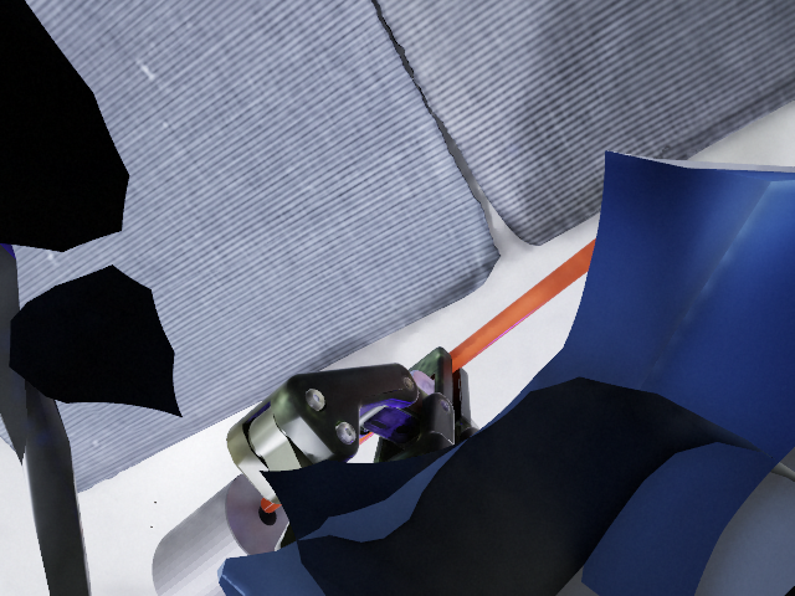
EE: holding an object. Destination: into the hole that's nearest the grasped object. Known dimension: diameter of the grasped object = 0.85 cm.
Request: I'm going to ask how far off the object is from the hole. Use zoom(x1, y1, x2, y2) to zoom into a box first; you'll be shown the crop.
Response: zoom(190, 440, 320, 570)
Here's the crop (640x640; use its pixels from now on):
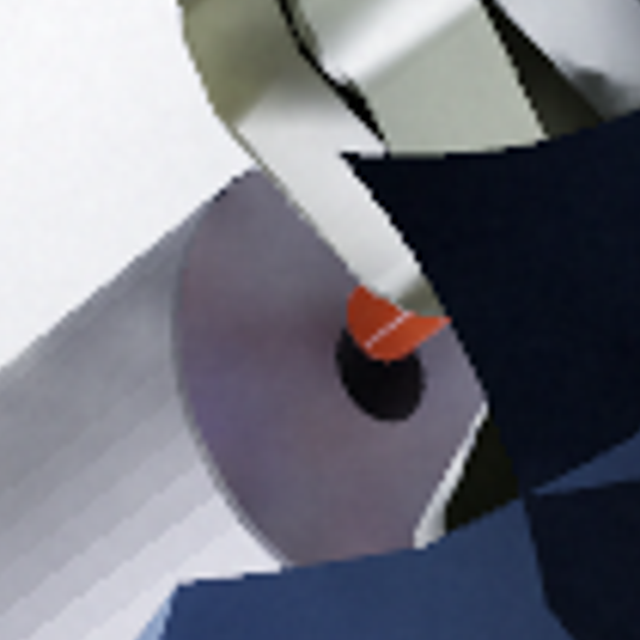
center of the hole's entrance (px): (380, 368)
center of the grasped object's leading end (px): (379, 321)
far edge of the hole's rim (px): (412, 343)
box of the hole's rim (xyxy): [335, 315, 424, 423]
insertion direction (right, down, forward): [-0.73, 0.62, 0.29]
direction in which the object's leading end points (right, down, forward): [-0.73, 0.62, 0.29]
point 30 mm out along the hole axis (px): (579, 218)
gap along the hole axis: 1 mm
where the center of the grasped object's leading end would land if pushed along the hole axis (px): (369, 328)

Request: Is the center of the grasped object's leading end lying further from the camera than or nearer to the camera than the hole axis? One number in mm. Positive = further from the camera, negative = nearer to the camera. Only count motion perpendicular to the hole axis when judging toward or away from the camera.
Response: 2

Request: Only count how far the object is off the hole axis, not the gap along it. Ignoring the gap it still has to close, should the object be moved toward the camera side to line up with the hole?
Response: Yes
